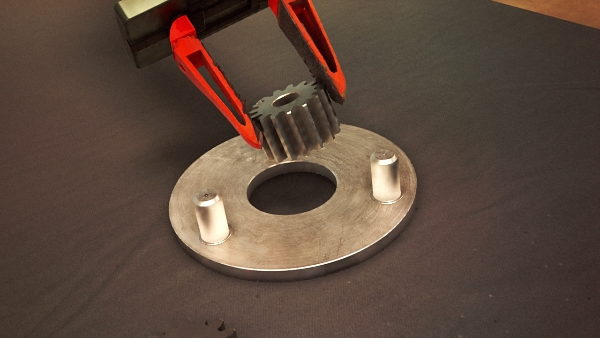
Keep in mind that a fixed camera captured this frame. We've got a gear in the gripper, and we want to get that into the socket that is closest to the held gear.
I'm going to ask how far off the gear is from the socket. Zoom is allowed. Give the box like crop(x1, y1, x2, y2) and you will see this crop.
crop(190, 50, 450, 310)
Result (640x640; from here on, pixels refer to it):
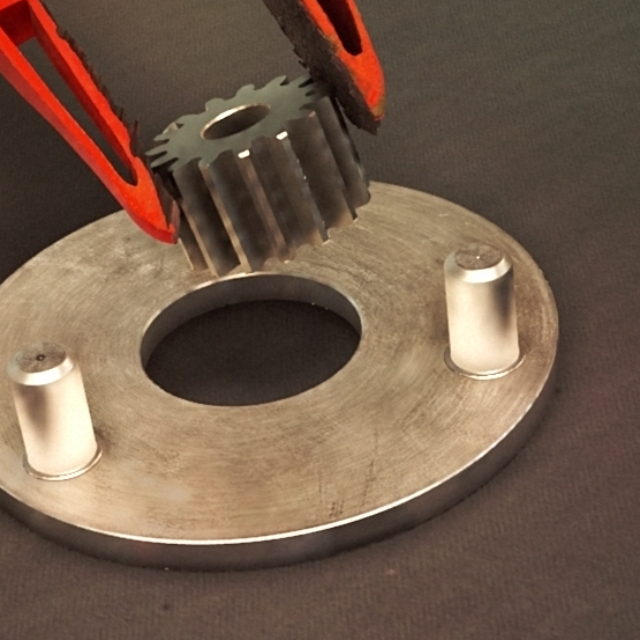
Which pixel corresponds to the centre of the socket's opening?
(250, 335)
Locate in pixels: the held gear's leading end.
(279, 225)
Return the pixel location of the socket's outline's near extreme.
(259, 403)
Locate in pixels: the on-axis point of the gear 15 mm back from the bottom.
(253, 164)
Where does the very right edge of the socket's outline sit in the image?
(361, 319)
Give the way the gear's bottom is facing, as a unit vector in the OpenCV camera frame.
[0.37, 0.84, 0.39]
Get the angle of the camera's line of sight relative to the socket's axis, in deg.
55
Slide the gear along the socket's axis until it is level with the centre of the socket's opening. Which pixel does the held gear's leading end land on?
(295, 339)
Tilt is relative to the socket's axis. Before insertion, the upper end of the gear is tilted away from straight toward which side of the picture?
Left
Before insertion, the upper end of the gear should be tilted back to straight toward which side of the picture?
Right
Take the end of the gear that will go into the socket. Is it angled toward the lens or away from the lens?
Toward the lens
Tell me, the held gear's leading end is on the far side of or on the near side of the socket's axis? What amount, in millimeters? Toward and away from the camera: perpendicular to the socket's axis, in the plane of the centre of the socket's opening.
3.9 mm to the near side
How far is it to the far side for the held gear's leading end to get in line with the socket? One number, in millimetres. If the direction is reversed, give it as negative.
3.9
